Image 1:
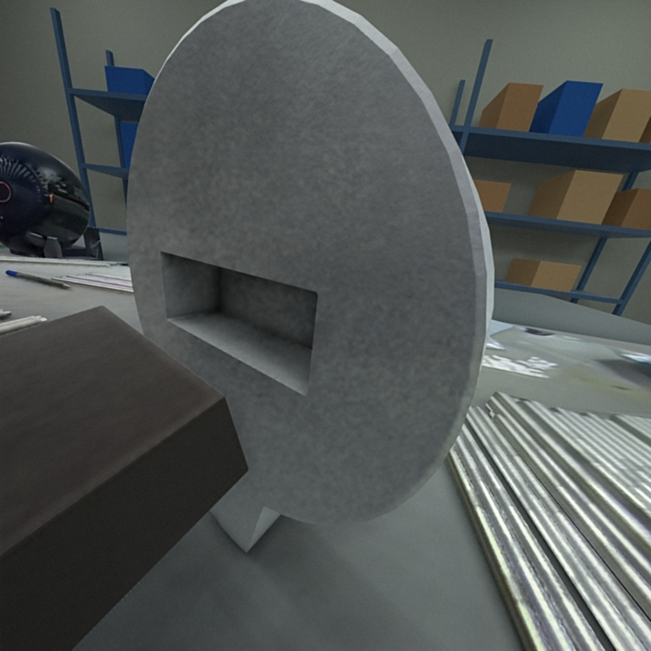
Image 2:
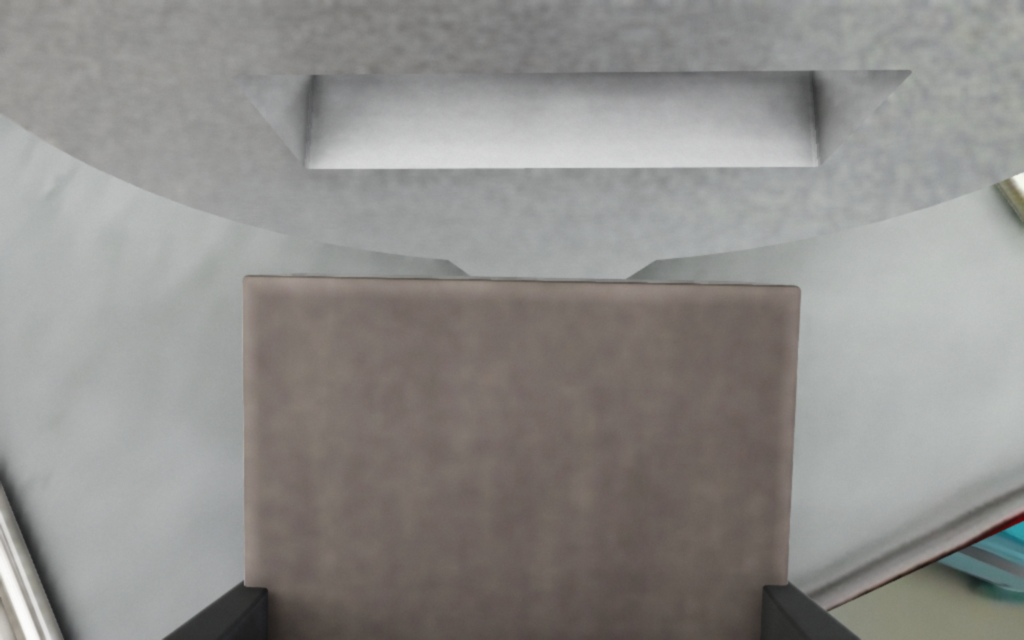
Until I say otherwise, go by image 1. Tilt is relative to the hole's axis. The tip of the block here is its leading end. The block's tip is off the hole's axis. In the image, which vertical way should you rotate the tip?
Down
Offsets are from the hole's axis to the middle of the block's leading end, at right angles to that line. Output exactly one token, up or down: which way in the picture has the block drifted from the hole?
down
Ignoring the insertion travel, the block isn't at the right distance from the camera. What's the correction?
Bring it closer to the camera.
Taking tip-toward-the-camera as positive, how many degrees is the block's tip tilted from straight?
7.3 degrees
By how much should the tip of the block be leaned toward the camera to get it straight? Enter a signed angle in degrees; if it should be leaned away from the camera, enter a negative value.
-7.3°
